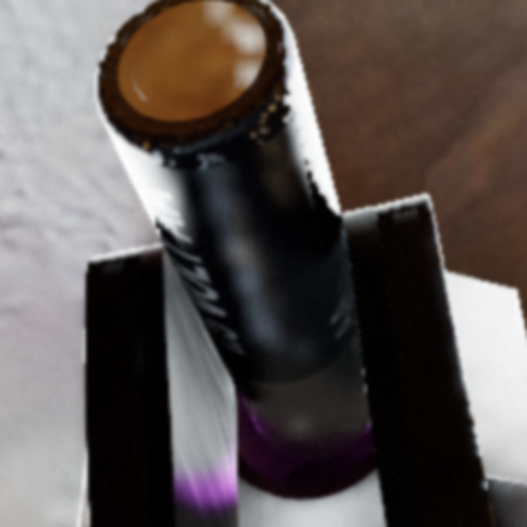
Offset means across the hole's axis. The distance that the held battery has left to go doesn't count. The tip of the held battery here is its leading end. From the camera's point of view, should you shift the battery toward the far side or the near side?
The near side
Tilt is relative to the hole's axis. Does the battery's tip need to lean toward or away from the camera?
It needs to lean toward the camera.
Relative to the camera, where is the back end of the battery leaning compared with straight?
Toward the camera
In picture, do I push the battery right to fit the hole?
No
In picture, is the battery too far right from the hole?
Yes
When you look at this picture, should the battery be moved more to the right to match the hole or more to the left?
left
